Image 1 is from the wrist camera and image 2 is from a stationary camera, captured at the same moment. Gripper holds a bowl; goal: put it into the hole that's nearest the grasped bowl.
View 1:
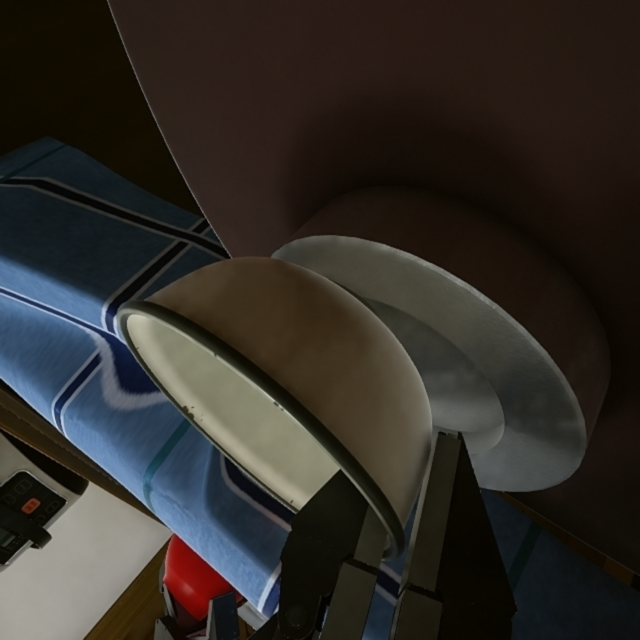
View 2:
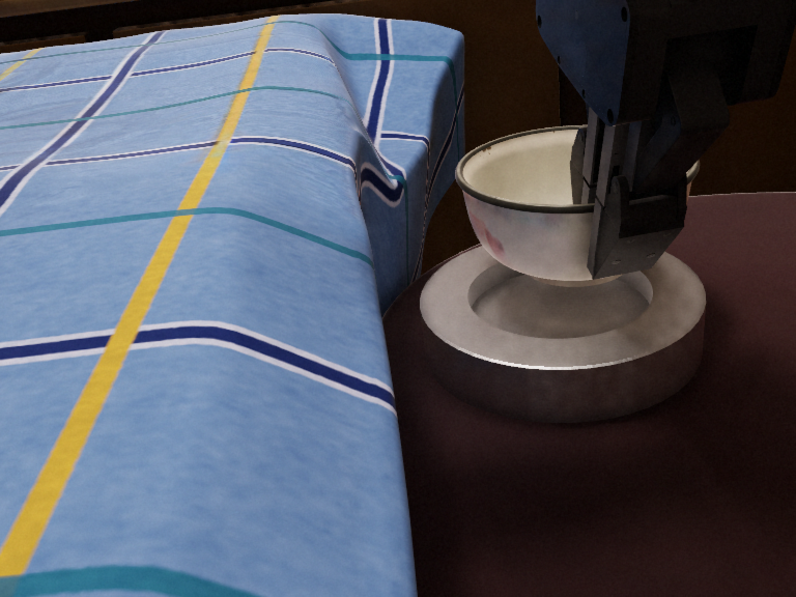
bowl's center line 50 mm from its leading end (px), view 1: (247, 440)
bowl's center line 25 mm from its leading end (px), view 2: (574, 213)
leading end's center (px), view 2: (575, 262)
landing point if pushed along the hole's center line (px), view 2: (575, 264)
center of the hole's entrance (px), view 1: (391, 380)
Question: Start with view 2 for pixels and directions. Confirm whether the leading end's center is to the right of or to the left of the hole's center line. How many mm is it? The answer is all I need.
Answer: right, 8 mm
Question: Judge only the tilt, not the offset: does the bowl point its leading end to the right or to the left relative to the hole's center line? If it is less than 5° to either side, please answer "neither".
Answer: neither
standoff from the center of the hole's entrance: 1 mm
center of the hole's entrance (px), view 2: (558, 290)
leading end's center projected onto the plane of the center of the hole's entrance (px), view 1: (342, 329)
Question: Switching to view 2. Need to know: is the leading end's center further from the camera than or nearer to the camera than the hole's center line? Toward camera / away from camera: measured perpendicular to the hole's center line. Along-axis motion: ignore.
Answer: further
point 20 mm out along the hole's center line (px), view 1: (362, 422)
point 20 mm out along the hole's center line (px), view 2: (557, 251)
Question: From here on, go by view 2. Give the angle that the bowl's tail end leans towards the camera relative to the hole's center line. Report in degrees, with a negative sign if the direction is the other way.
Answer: -1.0
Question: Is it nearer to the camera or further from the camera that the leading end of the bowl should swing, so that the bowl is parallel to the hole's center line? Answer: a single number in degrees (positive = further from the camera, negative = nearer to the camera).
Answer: 1.0
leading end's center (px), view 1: (340, 331)
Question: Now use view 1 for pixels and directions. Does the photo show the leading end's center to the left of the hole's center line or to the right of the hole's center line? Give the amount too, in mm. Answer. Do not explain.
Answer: left, 25 mm
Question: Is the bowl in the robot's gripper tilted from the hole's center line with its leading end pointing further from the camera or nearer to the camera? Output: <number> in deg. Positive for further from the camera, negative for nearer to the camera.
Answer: 0.0
